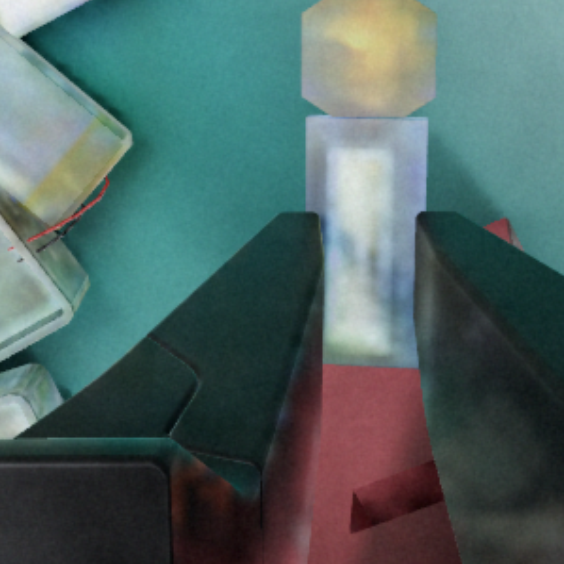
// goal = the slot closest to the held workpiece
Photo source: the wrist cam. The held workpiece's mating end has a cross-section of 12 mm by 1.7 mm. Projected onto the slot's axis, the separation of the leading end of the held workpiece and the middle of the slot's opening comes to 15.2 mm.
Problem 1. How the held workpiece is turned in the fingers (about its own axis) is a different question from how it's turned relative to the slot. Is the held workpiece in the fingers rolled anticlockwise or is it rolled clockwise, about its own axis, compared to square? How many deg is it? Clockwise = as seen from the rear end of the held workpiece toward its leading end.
clockwise, 7 degrees
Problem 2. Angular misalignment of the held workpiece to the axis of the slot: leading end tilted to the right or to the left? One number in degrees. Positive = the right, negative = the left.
-27
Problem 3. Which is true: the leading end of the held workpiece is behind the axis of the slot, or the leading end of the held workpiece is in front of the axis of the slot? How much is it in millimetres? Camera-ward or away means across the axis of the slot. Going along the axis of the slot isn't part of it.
behind, 0.1 mm
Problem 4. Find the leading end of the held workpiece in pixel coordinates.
(363, 363)
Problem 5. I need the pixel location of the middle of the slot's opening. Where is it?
(426, 484)
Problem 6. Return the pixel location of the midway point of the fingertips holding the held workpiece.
(359, 262)
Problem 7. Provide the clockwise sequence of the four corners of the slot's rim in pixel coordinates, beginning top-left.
(353, 489), (501, 434), (506, 477), (348, 535)
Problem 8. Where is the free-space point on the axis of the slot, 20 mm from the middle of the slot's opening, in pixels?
(340, 326)
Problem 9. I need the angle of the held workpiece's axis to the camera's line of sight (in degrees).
66 degrees
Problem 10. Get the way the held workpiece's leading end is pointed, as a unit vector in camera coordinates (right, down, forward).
[0.00, 0.99, 0.14]
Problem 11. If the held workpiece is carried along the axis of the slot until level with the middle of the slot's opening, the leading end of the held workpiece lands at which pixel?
(428, 483)
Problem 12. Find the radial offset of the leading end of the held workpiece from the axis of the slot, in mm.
0.2 mm
